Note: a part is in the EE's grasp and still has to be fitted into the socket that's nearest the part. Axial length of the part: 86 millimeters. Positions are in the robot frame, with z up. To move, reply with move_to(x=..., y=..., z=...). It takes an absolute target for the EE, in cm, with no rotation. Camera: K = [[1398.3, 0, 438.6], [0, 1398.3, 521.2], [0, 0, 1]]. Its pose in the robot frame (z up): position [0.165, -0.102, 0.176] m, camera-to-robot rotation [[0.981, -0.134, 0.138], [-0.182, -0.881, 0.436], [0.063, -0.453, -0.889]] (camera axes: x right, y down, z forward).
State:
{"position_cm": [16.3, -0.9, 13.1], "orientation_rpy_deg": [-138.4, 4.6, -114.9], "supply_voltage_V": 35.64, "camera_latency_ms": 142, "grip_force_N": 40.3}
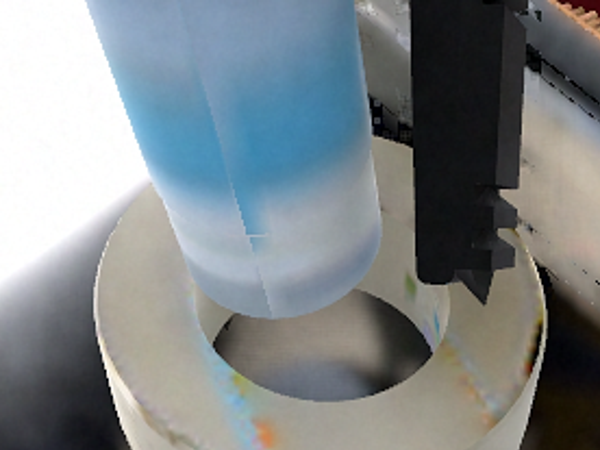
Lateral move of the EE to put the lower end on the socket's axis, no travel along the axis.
move_to(x=16.6, y=-1.5, z=13.1)
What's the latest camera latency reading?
142 ms
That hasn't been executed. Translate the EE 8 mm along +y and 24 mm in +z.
move_to(x=16.3, y=-0.1, z=15.5)
